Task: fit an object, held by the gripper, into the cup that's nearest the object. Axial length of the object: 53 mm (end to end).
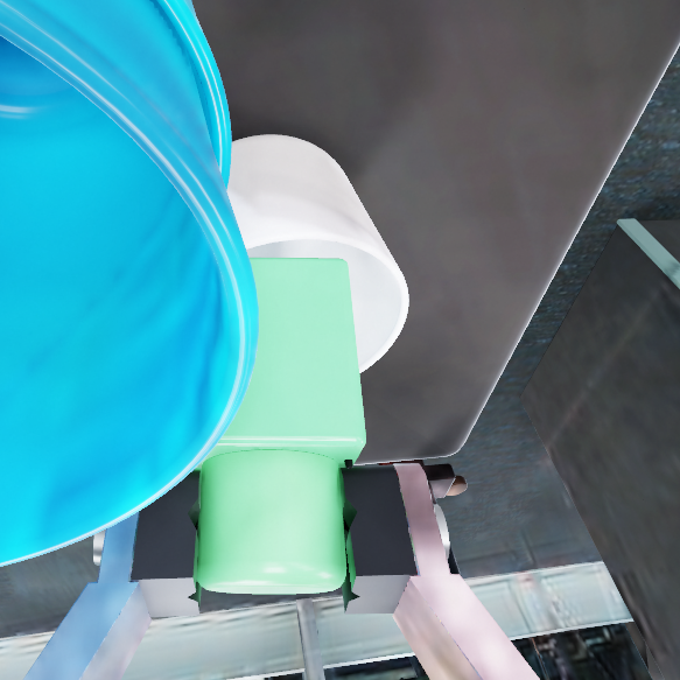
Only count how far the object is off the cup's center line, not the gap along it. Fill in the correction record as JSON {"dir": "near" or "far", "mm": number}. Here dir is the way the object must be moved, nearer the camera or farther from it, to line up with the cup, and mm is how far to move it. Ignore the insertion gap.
{"dir": "far", "mm": 20.5}
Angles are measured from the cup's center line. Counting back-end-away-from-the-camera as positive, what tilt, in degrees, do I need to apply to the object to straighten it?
-13.4 degrees
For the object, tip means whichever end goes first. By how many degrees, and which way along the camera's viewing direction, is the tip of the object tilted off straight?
13.4° toward the camera
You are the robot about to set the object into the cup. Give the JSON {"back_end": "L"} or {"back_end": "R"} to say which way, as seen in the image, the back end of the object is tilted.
{"back_end": "L"}
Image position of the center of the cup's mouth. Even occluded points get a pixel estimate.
(287, 325)
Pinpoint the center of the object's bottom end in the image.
(270, 290)
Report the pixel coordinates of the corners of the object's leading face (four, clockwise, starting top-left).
(193, 254), (349, 255), (333, 320), (204, 319)
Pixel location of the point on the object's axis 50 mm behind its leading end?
(270, 567)
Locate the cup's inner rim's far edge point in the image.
(298, 390)
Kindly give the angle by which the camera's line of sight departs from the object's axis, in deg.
63.5 deg
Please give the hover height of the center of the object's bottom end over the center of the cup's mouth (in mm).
5.5 mm
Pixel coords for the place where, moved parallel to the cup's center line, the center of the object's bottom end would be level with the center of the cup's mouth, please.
(266, 272)
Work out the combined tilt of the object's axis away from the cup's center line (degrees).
16.1 deg
